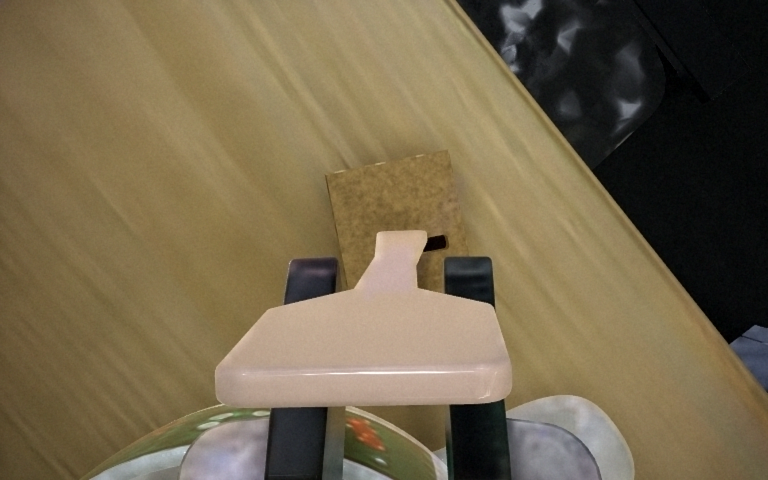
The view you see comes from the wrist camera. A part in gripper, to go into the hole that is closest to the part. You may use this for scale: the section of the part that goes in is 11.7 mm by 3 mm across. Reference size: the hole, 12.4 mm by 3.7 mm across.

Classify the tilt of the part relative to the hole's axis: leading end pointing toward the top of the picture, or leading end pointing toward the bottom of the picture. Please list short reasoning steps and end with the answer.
Leading end at [402, 236]
50 mm back along its center line: [396, 257]
If it were straight, that would be at [400, 238]
The difference has a component of 18.9 px toward the bottom of the picture
At about 5.54 px/mm, that's 18.9 / 5.54 = 3.4 mm
Its rear end leans asin(3.4 / 50) = 4° that way, so its leading end points toward the top of the picture
Answer: up
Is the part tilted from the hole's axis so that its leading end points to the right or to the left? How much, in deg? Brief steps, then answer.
Leading end at [402, 236]
50 mm back along its center line: [396, 257]
If it were straight, that would be at [400, 238]
The difference has a component of 3.4 px to the left
At about 5.54 px/mm, that's 3.4 / 5.54 = 0.6 mm
Its rear end leans asin(0.6 / 50) = 1° that way, so its leading end points to the right
Answer: 1° right
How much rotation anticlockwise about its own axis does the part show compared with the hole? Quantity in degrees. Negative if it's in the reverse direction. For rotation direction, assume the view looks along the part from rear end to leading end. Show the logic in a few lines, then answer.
Across its leading end, its midline runs from [379, 237] to [425, 236]
Matched to the hole, that would run from [379, 241] to [424, 232]
So it's rolled about 10° clockwise
Answer: -10
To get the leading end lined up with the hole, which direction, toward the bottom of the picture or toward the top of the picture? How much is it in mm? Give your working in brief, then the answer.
Leading end at [402, 236], hole at [423, 246]
Gap along the axis ≈ 4.4 mm
Pushed straight in, it lands at [402, 236]
Its miss has a component of 9.6 px toward the top of the picture
Scale that way ≈ 4.15 px/mm
Offset = 9.6 / 4.15 = 2.3 mm
Answer: 2.3 mm down
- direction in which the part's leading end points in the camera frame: [0.04, -0.08, 1.00]
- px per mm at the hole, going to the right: 4.2
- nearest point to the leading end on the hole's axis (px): [423, 246]
